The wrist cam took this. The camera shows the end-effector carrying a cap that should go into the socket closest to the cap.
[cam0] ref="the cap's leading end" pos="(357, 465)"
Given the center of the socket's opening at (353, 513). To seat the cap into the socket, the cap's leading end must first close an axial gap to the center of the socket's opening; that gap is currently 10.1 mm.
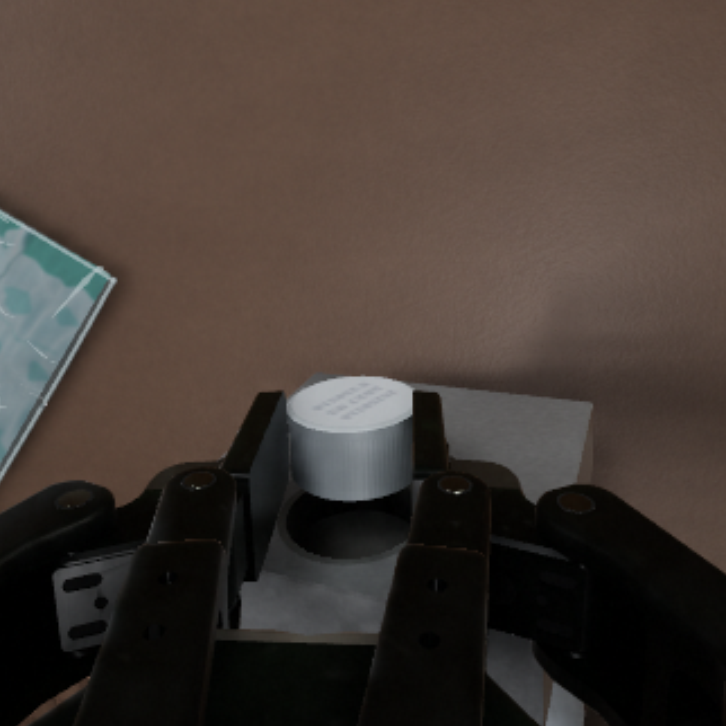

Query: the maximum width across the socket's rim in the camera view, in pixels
136 px

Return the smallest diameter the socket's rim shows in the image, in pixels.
82 px

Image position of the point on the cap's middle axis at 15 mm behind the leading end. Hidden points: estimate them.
(354, 402)

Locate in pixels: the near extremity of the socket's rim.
(356, 558)

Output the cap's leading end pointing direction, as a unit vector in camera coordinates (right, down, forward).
[0.04, 0.99, 0.16]

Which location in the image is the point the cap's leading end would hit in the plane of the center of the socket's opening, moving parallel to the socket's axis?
(360, 505)

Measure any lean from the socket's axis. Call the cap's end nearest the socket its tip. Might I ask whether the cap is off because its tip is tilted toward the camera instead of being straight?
Yes

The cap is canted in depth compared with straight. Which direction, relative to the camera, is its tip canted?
Toward the camera

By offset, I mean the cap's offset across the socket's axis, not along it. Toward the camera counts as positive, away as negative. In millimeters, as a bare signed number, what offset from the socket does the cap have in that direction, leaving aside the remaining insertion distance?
-3.1

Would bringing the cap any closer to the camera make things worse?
No

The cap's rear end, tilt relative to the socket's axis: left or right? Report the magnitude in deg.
right, 1 deg

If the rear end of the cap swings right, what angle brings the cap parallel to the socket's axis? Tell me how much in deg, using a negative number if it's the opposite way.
-1

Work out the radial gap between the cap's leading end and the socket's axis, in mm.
3.5 mm
